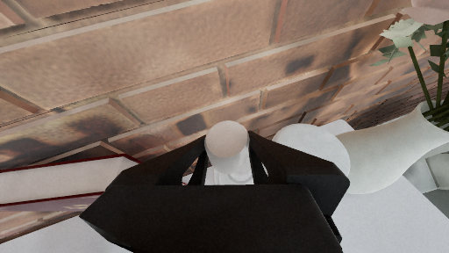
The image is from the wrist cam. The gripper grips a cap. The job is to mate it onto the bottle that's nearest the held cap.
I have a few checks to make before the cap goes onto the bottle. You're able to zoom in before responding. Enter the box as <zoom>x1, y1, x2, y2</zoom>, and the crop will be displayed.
<zoom>190, 100, 290, 200</zoom>
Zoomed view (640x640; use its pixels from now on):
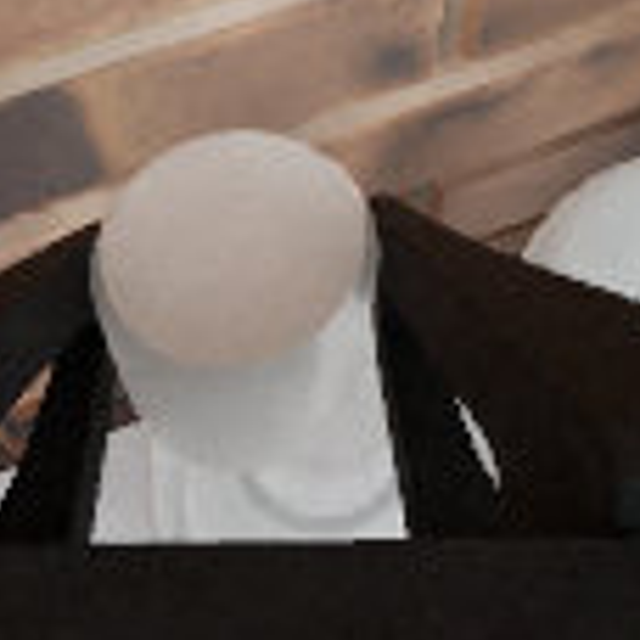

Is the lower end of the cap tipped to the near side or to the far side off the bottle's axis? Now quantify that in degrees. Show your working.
Lower end at [244, 344]
20 mm back along its center line: [236, 277]
If it were straight, that would be at [232, 288]
The difference has a component of 10.7 px to the far side
At about 7.04 px/mm, that's 10.7 / 7.04 = 1.5 mm
Its tail end leans asin(1.5 / 20) = 4° that way, so its lower end points to the near side
Answer: near side, 4°

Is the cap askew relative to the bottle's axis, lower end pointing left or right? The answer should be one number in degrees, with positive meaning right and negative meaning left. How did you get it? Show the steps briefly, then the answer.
Lower end at [244, 344]
20 mm back along its center line: [236, 277]
If it were straight, that would be at [232, 288]
The difference has a component of 5.0 px right
At about 7.7 px/mm, that's 5.0 / 7.7 = 0.6 mm
Its tail end leans asin(0.6 / 20) = 2° that way, so its lower end points left
Answer: -2

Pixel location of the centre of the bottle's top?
[320, 383]

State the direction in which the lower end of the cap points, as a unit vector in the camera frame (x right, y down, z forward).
[0.08, 0.60, 0.79]

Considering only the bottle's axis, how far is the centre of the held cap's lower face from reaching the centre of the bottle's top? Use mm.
Unclear at this size: probably 10 to 26 mm. A closer look would settle it.

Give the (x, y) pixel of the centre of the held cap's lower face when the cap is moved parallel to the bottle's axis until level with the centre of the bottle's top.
[254, 386]
